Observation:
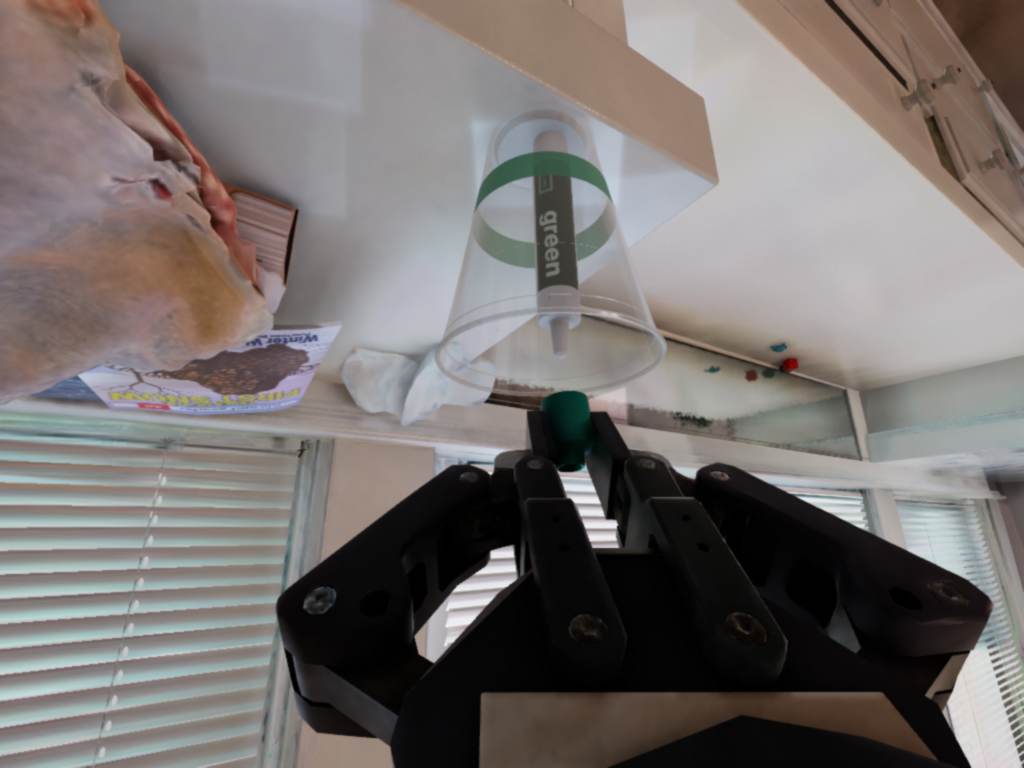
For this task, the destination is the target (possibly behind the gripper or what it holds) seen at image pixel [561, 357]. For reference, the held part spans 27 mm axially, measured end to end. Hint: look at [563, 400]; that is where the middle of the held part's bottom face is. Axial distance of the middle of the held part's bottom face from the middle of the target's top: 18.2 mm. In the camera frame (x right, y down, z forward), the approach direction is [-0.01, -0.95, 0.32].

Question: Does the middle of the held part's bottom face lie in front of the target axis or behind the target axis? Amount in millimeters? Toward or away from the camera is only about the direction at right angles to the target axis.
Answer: in front, 0.3 mm
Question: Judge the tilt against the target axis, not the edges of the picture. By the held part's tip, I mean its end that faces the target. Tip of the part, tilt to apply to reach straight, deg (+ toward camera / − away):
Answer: 13°
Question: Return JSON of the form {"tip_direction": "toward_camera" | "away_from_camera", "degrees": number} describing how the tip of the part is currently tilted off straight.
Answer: {"tip_direction": "away_from_camera", "degrees": 13}
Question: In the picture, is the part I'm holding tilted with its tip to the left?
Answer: Yes
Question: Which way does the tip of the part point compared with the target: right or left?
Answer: Left
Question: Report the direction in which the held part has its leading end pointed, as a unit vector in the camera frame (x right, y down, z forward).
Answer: [-0.02, -0.86, 0.52]
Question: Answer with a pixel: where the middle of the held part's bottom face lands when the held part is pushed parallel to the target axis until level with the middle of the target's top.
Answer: [561, 356]
